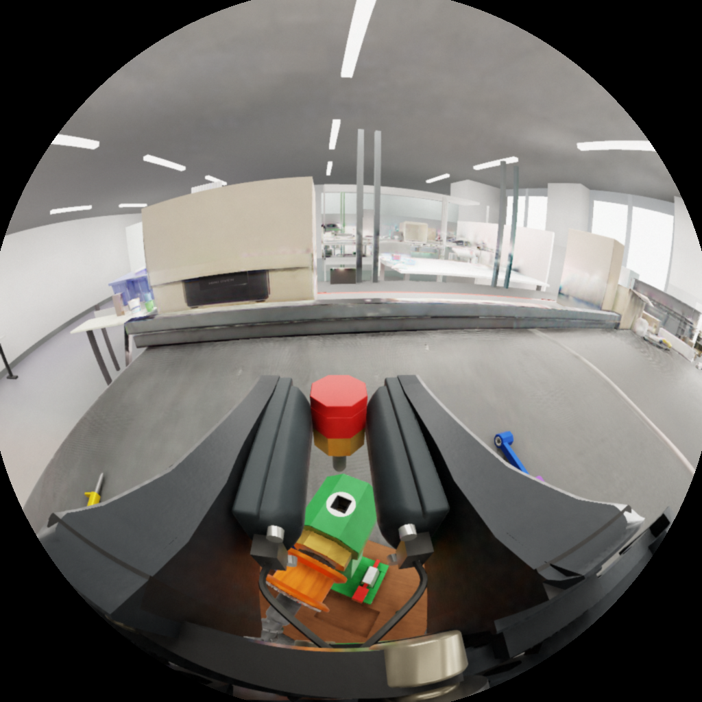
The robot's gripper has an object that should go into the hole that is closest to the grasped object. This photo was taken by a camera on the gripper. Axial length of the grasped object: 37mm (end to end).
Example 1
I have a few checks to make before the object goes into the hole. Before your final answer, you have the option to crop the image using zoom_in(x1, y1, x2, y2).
zoom_in(270, 360, 420, 510)
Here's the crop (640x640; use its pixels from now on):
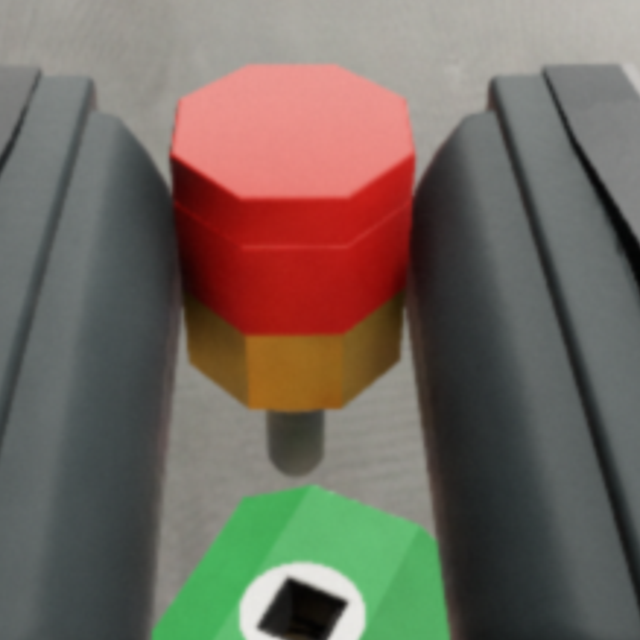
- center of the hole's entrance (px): (302, 614)
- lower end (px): (296, 463)
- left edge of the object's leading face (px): (269, 464)
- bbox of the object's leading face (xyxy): [270, 444, 322, 484]
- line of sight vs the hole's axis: 27°
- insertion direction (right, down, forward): [-0.01, 0.88, 0.47]
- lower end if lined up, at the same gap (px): (296, 490)
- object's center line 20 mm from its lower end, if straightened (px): (290, 314)
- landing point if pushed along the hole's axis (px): (301, 591)
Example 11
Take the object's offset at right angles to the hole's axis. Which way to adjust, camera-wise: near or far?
Near.
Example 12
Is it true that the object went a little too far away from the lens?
Yes
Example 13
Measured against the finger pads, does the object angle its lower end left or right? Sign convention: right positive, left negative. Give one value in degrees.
0
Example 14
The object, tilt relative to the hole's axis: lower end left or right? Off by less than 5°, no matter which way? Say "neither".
neither
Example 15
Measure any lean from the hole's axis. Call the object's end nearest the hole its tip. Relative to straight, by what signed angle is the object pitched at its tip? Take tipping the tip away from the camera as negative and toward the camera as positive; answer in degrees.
+2°
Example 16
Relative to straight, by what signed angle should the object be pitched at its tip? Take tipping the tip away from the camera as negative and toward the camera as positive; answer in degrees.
-2°
